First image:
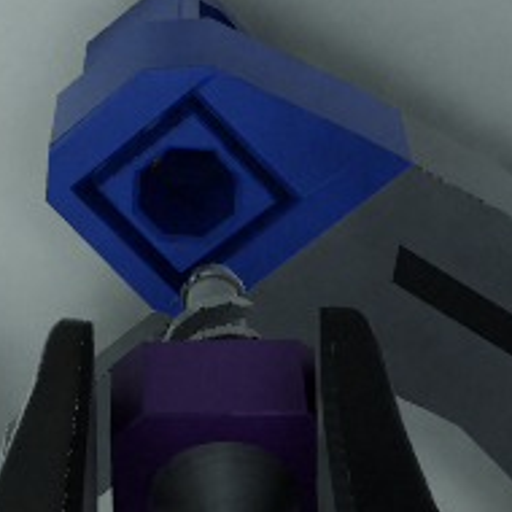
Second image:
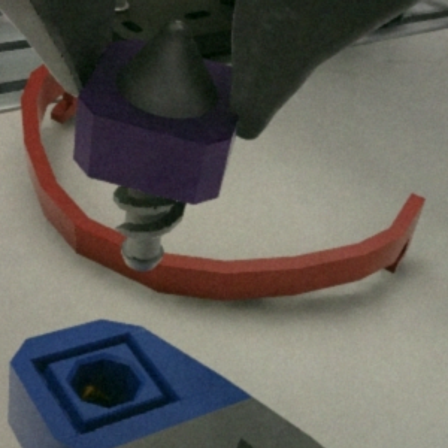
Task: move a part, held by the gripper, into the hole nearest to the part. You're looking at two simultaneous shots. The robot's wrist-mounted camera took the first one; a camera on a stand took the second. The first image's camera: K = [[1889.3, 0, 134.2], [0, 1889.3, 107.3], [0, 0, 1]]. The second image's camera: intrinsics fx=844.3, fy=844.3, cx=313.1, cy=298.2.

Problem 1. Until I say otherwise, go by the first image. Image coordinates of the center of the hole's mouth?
(187, 195)

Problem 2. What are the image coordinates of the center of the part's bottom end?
(211, 281)

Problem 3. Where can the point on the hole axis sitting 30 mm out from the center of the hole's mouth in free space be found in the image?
(186, 320)

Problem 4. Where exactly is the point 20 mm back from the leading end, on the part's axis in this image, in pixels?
(218, 401)

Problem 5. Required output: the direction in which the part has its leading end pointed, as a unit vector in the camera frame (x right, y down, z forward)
[0.00, -0.52, 0.85]

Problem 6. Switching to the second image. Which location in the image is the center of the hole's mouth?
(106, 379)

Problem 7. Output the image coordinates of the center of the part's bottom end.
(140, 261)

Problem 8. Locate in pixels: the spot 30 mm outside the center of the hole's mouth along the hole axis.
(123, 247)

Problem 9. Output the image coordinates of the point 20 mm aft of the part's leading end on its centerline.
(155, 167)

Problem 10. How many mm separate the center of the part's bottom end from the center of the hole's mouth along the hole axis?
26.1 mm

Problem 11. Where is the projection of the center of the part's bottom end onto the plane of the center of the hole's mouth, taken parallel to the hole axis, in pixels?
(124, 373)

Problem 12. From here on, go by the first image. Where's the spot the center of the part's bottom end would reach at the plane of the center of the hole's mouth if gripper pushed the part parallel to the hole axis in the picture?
(209, 175)

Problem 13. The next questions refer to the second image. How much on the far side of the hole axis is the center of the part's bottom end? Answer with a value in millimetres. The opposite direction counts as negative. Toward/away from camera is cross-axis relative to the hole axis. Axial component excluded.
2.2

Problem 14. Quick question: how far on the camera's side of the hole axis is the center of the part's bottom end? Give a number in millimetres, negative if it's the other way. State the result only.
-2.2

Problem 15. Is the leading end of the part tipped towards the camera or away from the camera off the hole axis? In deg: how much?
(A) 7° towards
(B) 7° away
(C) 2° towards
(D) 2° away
B

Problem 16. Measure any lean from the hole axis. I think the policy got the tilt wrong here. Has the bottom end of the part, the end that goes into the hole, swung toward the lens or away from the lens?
away

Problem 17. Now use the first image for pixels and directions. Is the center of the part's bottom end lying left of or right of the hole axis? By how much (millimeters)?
2.7 mm right
